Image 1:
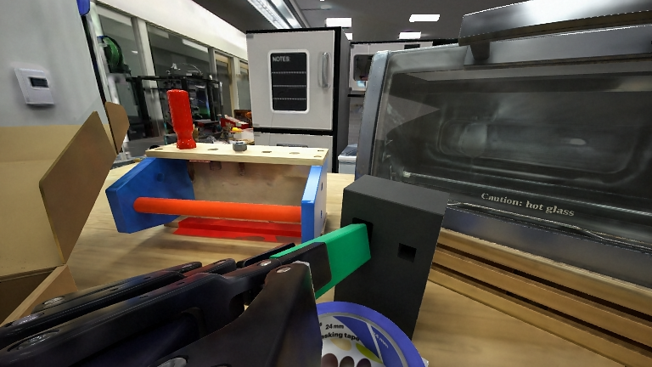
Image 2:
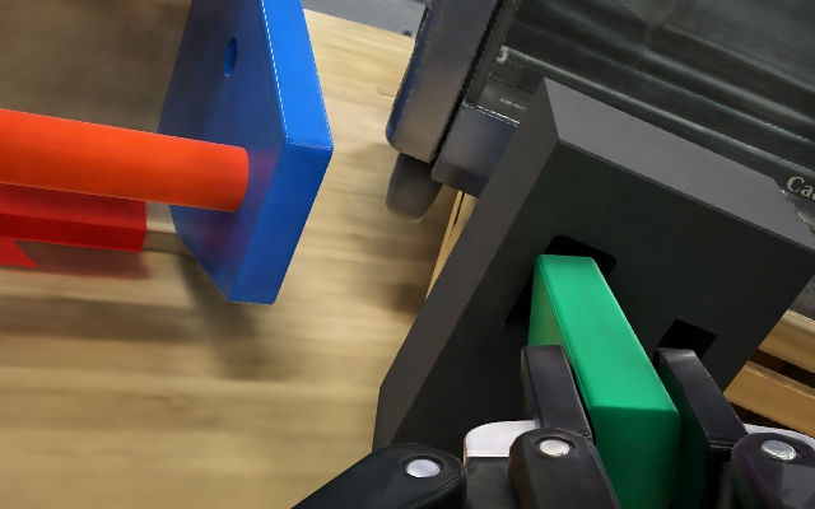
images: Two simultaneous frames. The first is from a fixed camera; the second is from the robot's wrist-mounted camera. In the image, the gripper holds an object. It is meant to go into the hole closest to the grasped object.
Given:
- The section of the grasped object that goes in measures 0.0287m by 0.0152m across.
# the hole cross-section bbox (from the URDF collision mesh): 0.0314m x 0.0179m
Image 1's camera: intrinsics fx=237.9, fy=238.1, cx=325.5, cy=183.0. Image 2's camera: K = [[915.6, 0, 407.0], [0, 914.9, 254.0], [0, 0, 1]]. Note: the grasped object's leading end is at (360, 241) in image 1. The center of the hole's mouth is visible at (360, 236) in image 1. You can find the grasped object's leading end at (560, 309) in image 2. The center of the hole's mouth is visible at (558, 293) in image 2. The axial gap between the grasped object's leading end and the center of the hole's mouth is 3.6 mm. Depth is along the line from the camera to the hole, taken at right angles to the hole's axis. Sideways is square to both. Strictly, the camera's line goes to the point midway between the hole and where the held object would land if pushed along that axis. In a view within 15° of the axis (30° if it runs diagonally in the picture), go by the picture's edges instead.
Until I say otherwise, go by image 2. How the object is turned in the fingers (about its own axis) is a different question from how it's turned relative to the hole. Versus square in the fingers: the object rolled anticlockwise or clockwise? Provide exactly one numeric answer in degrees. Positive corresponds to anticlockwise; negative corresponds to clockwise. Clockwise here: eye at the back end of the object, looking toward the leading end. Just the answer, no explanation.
-2

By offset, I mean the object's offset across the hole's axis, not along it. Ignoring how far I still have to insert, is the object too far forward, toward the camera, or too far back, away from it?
It's too far back.

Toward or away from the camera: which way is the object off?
Away from the camera

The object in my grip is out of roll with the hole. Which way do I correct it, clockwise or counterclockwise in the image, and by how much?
Clockwise, by 21°.

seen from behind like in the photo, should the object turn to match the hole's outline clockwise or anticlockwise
clockwise

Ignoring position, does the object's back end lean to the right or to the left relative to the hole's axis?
Right

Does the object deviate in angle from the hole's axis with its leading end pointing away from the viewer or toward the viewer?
Away
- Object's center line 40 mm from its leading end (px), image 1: (334, 255)
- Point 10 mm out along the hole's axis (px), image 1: (355, 242)
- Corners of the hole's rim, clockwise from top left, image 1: (352, 216), (373, 223), (368, 256), (349, 248)
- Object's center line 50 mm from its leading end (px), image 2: (588, 388)
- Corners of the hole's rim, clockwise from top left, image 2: (556, 232), (619, 258), (560, 351), (500, 327)
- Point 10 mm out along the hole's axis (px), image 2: (562, 314)
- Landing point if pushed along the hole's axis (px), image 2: (559, 301)
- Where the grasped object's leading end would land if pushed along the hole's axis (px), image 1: (361, 239)

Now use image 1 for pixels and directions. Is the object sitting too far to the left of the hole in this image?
No
